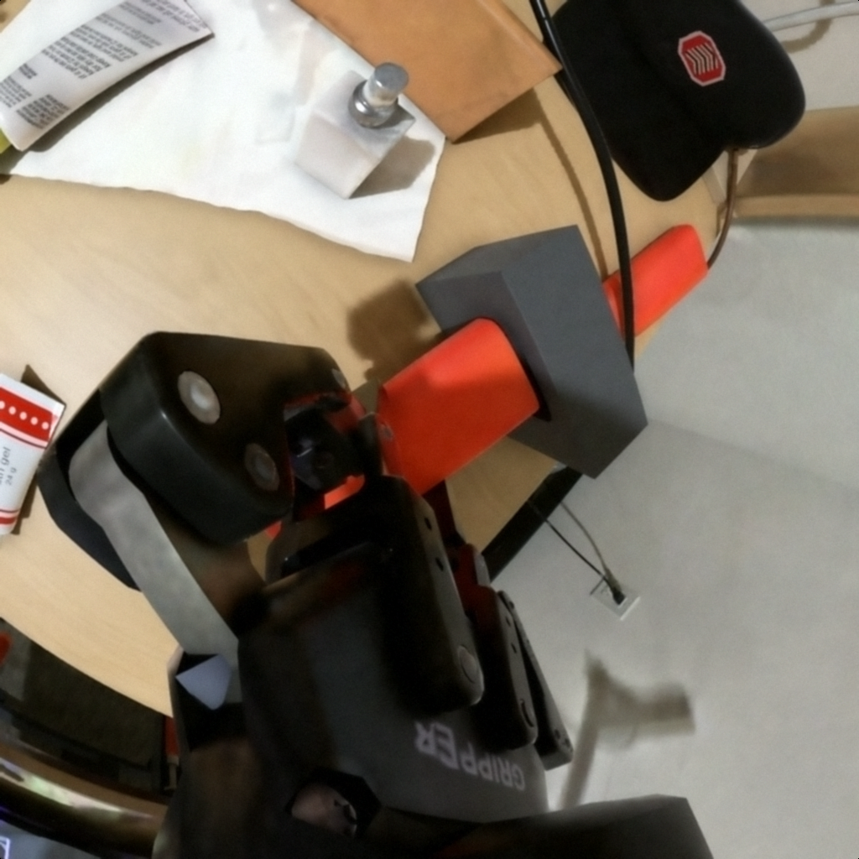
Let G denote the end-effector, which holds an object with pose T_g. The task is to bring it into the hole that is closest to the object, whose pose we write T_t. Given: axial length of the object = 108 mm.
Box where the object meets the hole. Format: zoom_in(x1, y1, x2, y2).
zoom_in(340, 230, 640, 530)
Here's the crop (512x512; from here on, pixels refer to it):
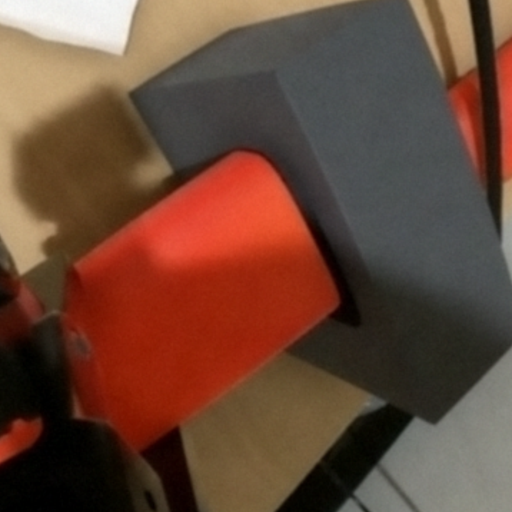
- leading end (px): (289, 228)
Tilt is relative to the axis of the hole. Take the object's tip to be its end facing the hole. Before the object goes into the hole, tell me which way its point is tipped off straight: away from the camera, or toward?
Toward
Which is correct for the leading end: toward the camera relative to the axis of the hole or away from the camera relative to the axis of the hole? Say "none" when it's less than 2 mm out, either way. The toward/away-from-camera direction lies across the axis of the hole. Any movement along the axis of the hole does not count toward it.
toward
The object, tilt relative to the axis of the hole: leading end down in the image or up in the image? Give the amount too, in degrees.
down, 2 deg
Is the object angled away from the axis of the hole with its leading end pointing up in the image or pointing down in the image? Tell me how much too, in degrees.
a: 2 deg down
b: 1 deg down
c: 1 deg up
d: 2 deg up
a
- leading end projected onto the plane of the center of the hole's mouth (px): (297, 222)
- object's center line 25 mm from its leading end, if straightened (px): (203, 295)
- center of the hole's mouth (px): (307, 252)
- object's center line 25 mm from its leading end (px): (199, 294)
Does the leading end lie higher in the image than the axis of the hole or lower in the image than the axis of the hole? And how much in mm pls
higher, 7 mm
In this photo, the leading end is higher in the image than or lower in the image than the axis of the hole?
higher
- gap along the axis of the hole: 3 mm
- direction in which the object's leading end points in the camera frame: [0.80, -0.59, 0.11]
